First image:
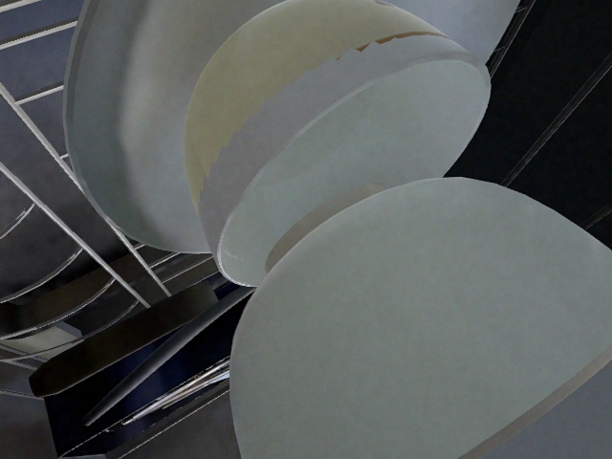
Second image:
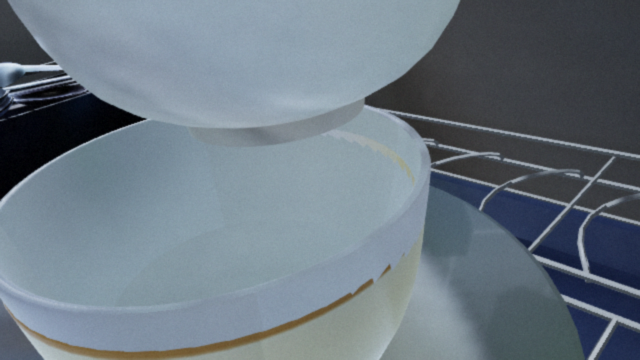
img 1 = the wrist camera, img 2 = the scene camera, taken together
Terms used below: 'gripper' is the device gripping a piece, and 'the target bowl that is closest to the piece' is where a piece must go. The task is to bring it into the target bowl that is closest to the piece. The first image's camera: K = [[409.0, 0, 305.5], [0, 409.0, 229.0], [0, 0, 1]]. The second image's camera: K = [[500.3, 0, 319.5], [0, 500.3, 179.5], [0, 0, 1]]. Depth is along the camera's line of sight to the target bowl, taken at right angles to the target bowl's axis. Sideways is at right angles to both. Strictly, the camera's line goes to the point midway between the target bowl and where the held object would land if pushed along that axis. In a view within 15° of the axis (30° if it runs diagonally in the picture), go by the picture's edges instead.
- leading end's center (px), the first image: (329, 233)
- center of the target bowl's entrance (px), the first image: (358, 192)
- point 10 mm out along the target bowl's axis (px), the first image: (374, 213)
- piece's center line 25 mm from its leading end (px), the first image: (373, 296)
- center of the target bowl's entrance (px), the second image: (215, 169)
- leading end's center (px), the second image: (276, 111)
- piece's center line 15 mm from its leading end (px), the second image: (267, 57)
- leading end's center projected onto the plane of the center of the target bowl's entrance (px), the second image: (282, 145)
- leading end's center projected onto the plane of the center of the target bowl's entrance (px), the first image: (313, 210)

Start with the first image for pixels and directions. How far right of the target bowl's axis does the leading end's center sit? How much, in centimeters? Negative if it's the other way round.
-1.65

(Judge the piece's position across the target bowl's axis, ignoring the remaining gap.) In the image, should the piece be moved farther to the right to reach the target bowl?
Yes

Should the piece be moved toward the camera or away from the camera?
away from the camera
